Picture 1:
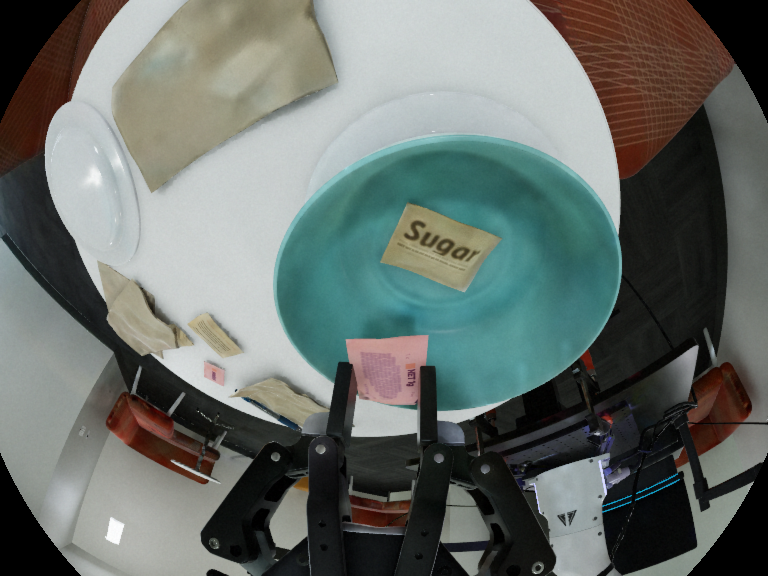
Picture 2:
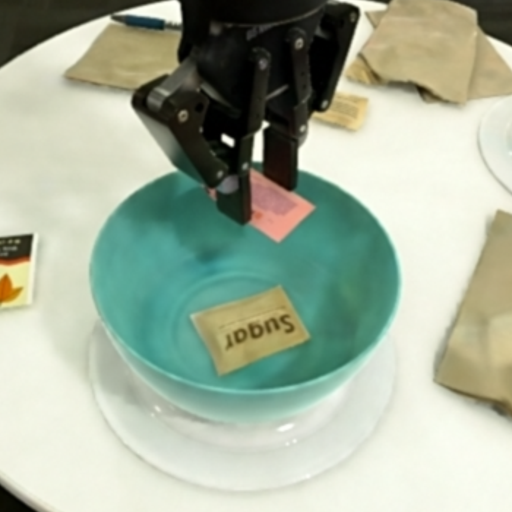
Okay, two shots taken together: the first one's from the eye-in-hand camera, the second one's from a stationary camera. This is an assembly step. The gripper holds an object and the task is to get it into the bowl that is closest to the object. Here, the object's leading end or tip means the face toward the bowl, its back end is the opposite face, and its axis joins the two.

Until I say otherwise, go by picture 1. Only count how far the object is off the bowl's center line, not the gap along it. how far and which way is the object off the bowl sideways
30.0 mm left
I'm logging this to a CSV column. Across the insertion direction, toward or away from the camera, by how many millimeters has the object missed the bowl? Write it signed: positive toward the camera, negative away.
-15.7
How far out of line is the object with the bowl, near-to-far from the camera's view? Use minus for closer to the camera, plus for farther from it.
+15.7 mm
